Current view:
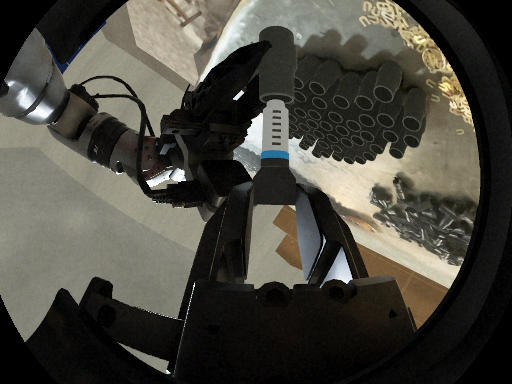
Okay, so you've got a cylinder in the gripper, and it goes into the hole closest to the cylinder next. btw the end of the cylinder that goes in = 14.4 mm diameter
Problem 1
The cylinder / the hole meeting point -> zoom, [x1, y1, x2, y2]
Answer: [210, 50, 350, 190]
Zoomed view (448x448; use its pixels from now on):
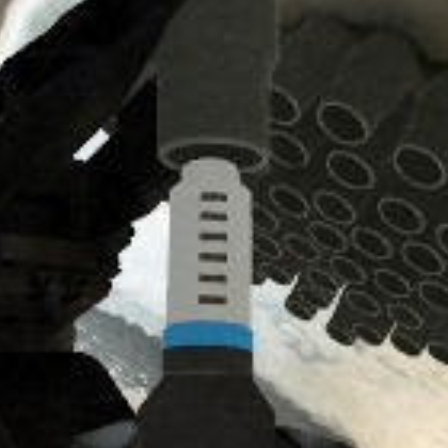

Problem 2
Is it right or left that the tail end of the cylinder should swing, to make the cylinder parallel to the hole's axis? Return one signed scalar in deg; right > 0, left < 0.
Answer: -0.2

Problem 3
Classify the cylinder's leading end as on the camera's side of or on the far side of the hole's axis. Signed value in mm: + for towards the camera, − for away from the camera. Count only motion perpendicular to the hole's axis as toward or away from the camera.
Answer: 3

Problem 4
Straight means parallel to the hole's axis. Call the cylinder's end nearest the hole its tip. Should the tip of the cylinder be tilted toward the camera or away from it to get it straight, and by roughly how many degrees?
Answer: Toward the camera, 8.2°
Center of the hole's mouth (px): (213, 159)
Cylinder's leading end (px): (210, 170)
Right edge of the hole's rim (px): (263, 161)
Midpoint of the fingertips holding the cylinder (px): (205, 434)
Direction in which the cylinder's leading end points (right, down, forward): [0.03, -1.00, -0.01]
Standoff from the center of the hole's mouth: 3 mm
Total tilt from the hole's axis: 8.2°
